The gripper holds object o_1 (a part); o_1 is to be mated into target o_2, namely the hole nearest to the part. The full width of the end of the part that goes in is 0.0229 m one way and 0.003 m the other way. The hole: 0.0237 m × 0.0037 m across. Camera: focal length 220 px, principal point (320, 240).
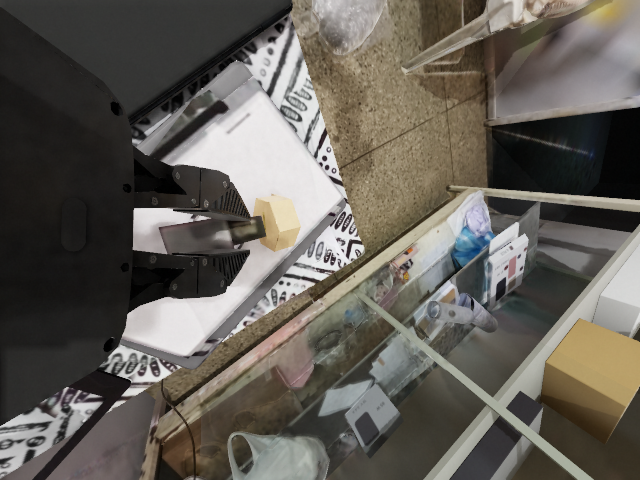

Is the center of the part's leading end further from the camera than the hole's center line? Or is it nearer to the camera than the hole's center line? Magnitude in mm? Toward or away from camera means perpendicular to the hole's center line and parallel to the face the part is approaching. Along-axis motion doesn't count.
Hard to tell from this view: probably between 25 mm nearer and 13 mm nearer. A closer look or another angle would help.
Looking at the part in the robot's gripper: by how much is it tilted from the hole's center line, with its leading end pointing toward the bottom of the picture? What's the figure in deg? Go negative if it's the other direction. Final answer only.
0
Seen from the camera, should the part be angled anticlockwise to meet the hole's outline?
No
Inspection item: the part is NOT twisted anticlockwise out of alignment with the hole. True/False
False
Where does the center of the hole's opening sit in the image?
(264, 224)
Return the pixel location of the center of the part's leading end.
(264, 225)
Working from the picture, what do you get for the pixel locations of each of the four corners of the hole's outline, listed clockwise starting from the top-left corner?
(262, 214), (264, 214), (266, 235), (264, 234)
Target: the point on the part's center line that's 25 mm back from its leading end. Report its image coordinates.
(240, 231)
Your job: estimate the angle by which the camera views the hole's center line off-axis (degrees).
65°
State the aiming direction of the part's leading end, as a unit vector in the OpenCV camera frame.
[0.75, -0.25, 0.61]
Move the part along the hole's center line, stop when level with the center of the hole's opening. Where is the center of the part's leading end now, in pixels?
(271, 224)
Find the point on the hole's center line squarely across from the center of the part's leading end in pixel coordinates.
(257, 226)
